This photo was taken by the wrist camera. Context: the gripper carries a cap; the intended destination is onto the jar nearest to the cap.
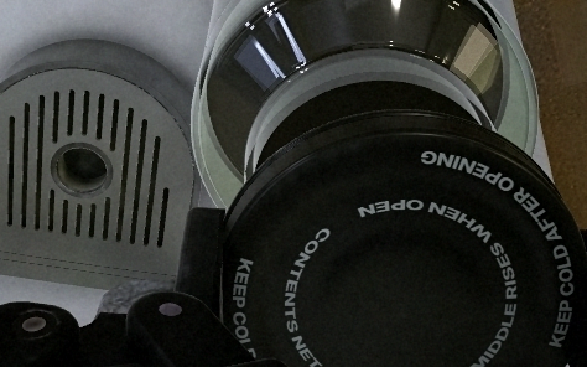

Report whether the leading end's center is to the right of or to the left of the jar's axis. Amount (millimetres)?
0.5 mm left
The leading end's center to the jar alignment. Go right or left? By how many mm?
0.5 mm right
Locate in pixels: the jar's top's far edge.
(397, 298)
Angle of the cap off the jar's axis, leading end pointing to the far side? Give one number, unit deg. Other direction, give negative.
+5.6
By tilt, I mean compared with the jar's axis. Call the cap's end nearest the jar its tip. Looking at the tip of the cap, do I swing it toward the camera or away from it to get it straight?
Toward
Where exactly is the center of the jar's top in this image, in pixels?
(374, 192)
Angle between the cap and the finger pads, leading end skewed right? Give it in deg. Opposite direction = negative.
+0.1
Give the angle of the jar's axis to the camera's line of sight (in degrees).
30.8
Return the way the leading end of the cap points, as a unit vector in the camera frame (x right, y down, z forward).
[0.06, -0.32, 0.94]
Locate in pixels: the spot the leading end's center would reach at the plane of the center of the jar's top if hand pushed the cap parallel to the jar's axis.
(369, 180)
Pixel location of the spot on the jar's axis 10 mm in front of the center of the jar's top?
(379, 215)
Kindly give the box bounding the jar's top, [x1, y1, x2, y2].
[244, 72, 509, 298]
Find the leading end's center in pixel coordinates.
(390, 278)
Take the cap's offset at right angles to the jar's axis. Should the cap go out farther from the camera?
Yes
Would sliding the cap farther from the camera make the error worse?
No
